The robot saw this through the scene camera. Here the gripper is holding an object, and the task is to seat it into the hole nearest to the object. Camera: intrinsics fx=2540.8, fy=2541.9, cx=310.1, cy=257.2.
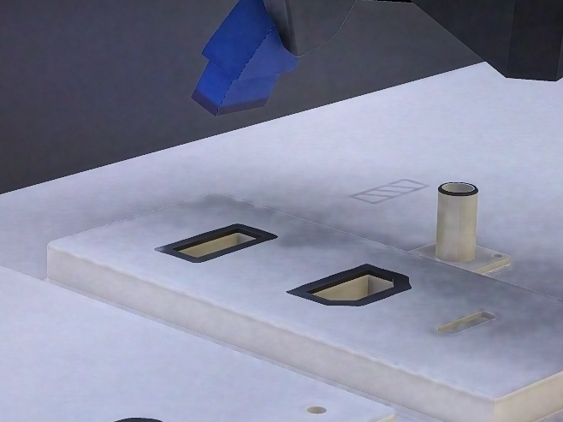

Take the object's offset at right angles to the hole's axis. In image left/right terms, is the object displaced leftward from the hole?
No
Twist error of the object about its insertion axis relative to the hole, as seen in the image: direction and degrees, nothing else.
counterclockwise 10°
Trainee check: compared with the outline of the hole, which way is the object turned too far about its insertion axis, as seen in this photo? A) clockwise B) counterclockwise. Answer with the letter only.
B
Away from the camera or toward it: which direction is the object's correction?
Toward the camera.
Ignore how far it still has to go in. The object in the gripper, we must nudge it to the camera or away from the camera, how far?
To the camera, 5 mm.
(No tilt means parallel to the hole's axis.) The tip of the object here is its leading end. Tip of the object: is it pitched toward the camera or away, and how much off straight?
Away, 9°
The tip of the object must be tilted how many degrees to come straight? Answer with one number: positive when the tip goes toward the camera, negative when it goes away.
+9°
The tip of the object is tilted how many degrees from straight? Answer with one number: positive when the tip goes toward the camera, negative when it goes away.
-9°
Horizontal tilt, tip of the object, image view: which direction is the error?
Left
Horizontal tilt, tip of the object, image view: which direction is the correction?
Right
